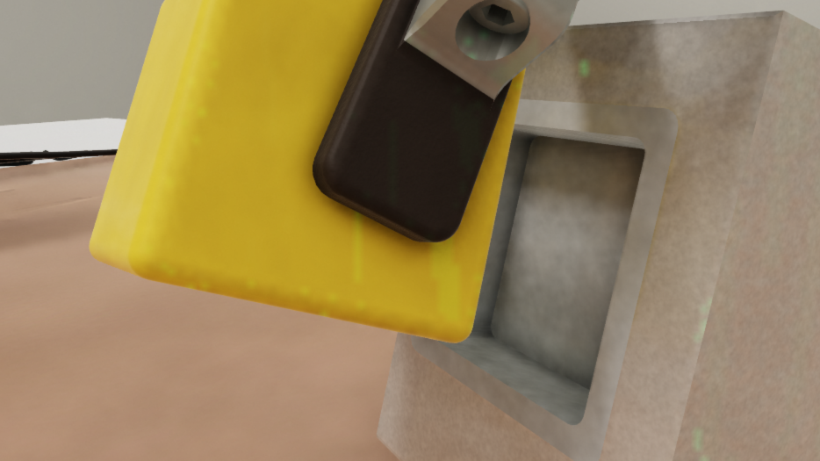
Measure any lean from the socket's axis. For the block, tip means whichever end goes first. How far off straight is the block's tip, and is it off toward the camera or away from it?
2°, toward the camera
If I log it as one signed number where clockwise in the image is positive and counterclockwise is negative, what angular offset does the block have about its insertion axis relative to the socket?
-11°
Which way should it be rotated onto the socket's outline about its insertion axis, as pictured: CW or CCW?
CW
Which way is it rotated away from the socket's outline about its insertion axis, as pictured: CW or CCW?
CCW
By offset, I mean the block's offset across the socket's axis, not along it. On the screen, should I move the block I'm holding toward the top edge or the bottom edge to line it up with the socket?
bottom
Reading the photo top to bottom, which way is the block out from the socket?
Toward the top
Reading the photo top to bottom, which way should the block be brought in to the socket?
Toward the bottom
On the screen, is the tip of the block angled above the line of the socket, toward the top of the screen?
No
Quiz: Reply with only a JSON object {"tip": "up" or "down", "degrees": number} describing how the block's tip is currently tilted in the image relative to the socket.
{"tip": "down", "degrees": 8}
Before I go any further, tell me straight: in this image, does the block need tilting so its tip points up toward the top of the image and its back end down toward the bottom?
Yes
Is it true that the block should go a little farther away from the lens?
No
